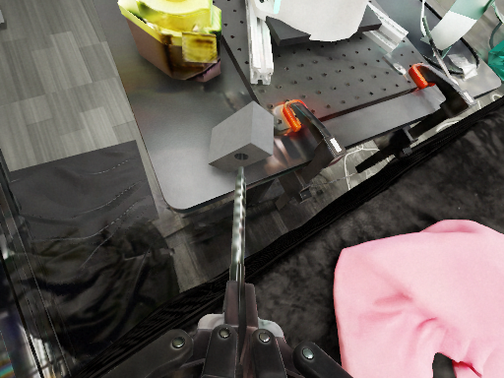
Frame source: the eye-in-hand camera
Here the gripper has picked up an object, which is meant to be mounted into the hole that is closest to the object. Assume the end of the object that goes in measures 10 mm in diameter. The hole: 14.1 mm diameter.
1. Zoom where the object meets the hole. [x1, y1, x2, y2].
[200, 120, 300, 220]
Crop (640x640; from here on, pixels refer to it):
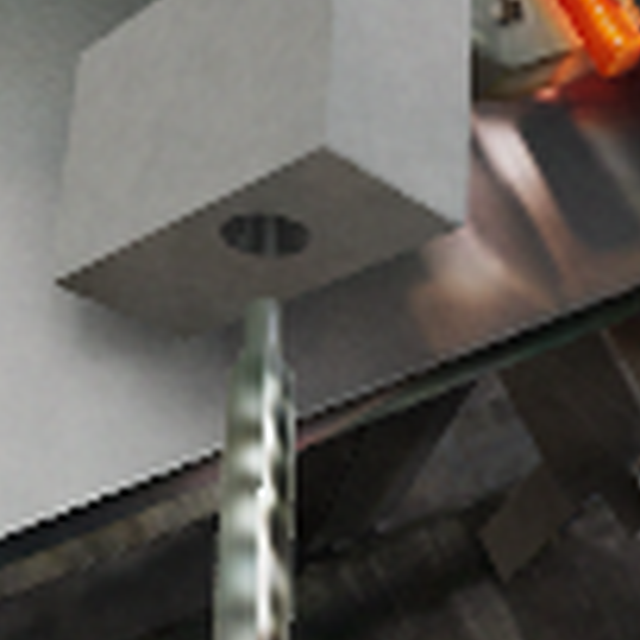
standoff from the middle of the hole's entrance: 11.1 mm
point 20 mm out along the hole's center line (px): (256, 354)
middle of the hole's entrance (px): (265, 235)
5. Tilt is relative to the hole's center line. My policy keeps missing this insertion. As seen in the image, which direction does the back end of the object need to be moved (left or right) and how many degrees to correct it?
Left, 1.6 degrees
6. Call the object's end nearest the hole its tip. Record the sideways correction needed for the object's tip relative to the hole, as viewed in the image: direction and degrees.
Right, 1.6°
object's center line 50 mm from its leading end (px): (252, 597)
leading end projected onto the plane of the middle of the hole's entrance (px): (268, 246)
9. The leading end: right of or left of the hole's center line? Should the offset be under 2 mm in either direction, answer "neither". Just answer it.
neither
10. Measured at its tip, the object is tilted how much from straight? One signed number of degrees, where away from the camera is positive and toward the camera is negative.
+15.4°
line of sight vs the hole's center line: 61.8°
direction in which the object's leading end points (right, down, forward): [0.00, -0.82, 0.57]
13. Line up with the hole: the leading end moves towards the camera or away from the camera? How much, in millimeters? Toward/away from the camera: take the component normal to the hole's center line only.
towards, 3.6 mm
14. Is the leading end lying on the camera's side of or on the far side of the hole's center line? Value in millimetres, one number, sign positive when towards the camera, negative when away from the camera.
-3.6
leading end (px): (263, 311)
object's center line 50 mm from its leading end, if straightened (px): (239, 631)
